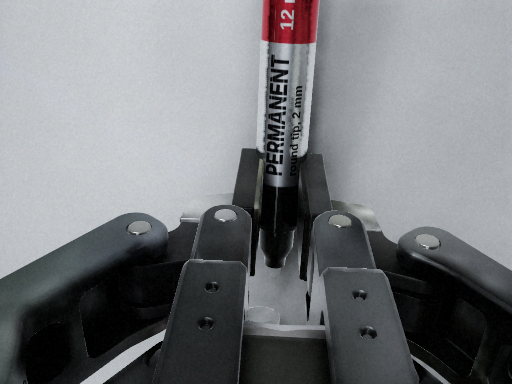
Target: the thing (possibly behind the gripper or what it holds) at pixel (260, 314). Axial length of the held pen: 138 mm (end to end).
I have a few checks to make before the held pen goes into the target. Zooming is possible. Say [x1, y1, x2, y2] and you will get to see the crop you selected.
[190, 184, 390, 384]
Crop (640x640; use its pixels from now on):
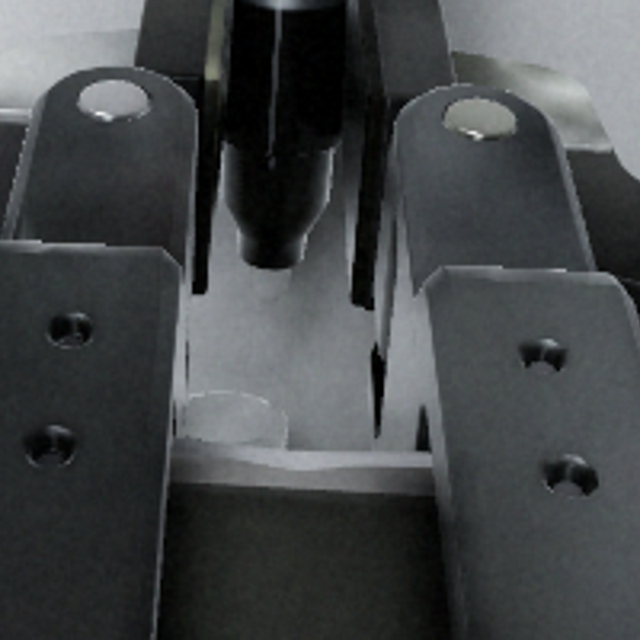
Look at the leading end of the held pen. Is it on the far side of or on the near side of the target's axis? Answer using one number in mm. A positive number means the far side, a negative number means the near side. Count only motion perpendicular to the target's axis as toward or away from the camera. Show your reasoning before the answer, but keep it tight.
Leading end at [267, 302], target at [224, 417]
Gap along the axis ≈ 13.2 mm
Pushed straight in, it lands at [264, 419]
Its miss has a component of 0.3 px to the near side
Scale that way ≈ 4.26 px/mm
Offset = 0.3 / 4.26 = 0.1 mm
=> -0.1
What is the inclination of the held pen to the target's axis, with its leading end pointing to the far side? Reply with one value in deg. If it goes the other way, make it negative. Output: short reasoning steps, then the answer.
If it were straight, the held pen would be seen about 68° from end-on
It's seen about 57° from end-on
Its back end leans 68 - 57 = 11° to the near side, so its leading end points to the far side
=> 11
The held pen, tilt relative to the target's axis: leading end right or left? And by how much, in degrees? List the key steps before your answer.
Leading end at [267, 302]
20 mm back along its center line: [278, 132]
If it were straight, that would be at [273, 117]
The difference has a component of 4.5 px right
At about 9.95 px/mm, that's 4.5 / 9.95 = 0.5 mm
Its back end leans asin(0.5 / 20) = 1° that way, so its leading end points left
=> left, 1°
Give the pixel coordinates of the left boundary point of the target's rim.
[169, 415]
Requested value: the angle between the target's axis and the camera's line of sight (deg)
64°
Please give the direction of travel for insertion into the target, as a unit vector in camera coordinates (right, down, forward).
[-0.02, 0.98, 0.22]
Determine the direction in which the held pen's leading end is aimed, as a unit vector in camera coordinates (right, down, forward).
[-0.04, 0.92, 0.40]
